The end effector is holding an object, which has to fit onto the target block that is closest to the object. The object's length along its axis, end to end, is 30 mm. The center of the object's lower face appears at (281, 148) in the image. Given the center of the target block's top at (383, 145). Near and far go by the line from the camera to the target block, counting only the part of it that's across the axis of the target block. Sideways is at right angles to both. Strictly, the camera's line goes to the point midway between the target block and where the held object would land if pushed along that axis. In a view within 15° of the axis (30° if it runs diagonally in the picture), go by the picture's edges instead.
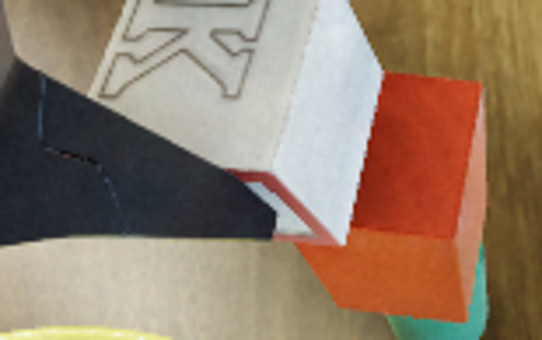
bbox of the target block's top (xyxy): [273, 58, 484, 243]
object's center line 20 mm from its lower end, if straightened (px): (250, 91)
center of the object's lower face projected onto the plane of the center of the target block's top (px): (287, 159)
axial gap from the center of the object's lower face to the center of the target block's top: 4.4 mm
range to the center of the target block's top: 14.2 cm
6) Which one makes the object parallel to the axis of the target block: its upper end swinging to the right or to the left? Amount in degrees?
right, 7°
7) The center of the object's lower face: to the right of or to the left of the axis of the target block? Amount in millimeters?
left, 15.4 mm
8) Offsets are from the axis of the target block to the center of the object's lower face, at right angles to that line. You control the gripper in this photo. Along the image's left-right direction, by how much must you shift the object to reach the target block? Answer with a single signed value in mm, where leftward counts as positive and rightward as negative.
-15.4 mm
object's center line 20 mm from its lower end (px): (232, 91)
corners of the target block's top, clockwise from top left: (318, 58), (484, 80), (456, 243), (273, 217)
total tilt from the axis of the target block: 8°
